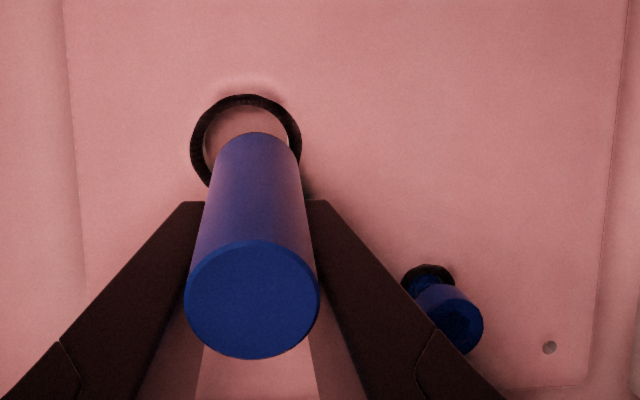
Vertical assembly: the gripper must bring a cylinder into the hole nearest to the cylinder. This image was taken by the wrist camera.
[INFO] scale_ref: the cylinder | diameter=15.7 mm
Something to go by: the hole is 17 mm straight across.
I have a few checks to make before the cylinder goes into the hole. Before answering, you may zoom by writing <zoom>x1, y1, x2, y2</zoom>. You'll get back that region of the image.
<zoom>140, 40, 410, 310</zoom>
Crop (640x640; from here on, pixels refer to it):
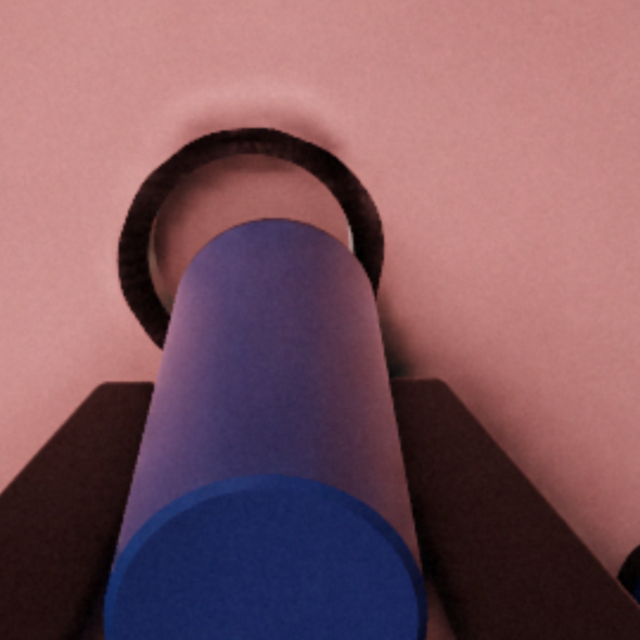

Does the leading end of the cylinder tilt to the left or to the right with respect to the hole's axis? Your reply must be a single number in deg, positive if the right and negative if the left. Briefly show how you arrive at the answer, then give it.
Leading end at (275, 313)
30 mm back along its center line: (271, 466)
If it were straight, that would be at (283, 408)
The difference has a component of 12.8 px to the left
At about 16.73 px/mm, that's 12.8 / 16.73 = 0.8 mm
Its tail end leans asin(0.8 / 30) = 2° that way, so its leading end points to the right
So: 2

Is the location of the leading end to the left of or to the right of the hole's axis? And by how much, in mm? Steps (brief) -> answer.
Leading end at (275, 313), hole at (251, 257)
Gap along the axis ≈ 8.1 mm
Pushed straight in, it lands at (274, 295)
Its miss has a component of 21.6 px to the right
Scale that way ≈ 12.0 px/mm
Offset = 21.6 / 12.0 = 1.8 mm
So: right, 1.8 mm

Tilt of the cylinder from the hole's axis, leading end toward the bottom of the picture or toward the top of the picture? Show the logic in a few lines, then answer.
Leading end at (275, 313)
30 mm back along its center line: (271, 466)
If it were straight, that would be at (283, 408)
The difference has a component of 58.4 px toward the bottom of the picture
At about 16.04 px/mm, that's 58.4 / 16.04 = 3.6 mm
Its tail end leans asin(3.6 / 30) = 7° that way, so its leading end points toward the top of the picture
So: up

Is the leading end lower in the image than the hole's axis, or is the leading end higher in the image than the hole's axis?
lower

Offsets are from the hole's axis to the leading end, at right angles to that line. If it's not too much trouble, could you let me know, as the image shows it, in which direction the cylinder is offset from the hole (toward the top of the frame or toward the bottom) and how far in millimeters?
Toward the bottom of the frame, 3.2 mm
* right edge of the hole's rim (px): (355, 255)
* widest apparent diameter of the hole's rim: 207 px
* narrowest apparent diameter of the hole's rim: 201 px
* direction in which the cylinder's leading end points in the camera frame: [-0.08, -0.35, 0.93]
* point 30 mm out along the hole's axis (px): (251, 329)
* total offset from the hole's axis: 3.7 mm
